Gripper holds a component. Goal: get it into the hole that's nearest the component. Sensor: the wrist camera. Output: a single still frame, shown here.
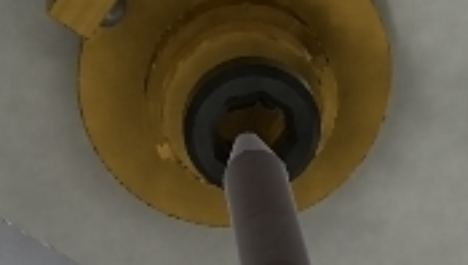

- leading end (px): (247, 144)
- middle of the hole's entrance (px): (253, 133)
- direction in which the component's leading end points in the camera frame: [-0.09, -0.43, 0.90]
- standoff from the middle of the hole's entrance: 6.5 mm
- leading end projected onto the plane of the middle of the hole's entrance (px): (243, 127)
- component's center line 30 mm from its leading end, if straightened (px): (271, 238)

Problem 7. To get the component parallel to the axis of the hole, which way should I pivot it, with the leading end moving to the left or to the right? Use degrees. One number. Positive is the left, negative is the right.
+1

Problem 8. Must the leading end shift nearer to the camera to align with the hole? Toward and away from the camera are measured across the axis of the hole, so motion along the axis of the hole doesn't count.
no

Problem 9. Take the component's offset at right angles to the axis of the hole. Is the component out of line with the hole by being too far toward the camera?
Yes
